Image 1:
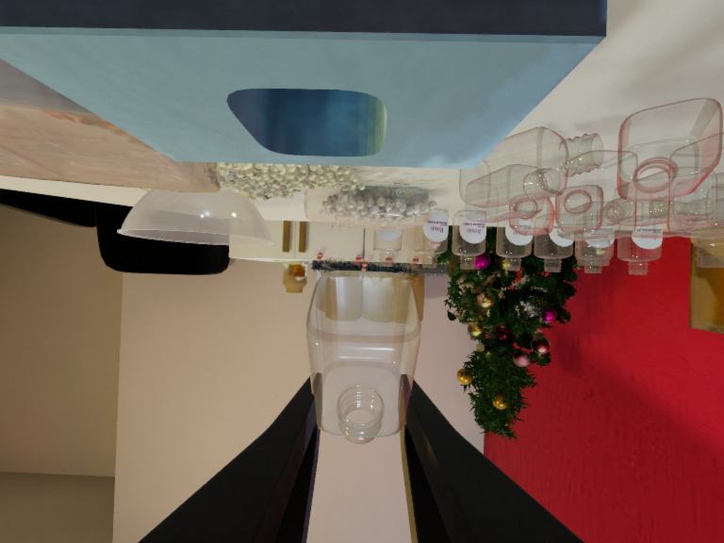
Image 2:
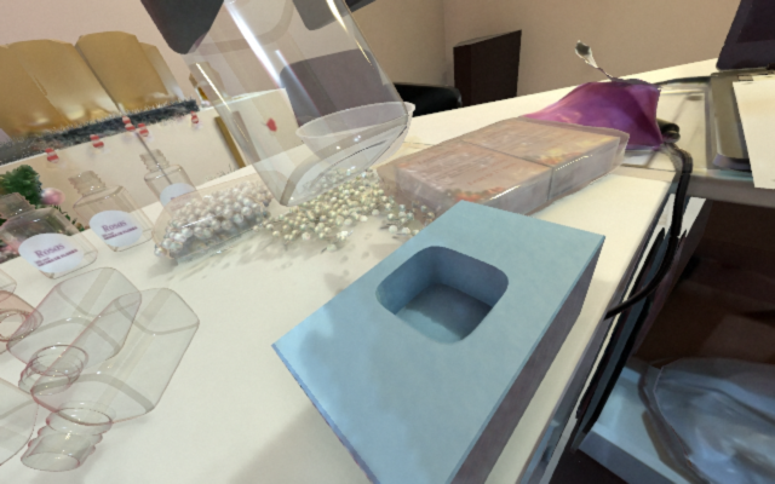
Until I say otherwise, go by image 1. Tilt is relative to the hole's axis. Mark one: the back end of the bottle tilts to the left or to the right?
right

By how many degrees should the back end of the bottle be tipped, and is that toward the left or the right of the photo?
2°, toward the left.

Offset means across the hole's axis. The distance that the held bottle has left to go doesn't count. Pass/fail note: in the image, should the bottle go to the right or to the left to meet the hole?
To the left

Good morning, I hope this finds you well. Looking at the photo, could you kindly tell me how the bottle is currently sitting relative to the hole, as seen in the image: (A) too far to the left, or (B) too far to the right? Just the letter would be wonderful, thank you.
B

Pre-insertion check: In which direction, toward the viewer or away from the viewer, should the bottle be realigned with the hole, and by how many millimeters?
Toward the viewer, 11.7 mm

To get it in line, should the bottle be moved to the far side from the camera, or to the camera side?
To the camera side, 11.7 mm.

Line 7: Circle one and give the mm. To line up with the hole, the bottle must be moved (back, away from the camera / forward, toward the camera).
Forward, toward the camera, 11.7 mm

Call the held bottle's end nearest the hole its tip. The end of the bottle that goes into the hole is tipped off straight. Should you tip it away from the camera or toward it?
away

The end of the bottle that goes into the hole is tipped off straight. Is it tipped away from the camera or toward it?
toward
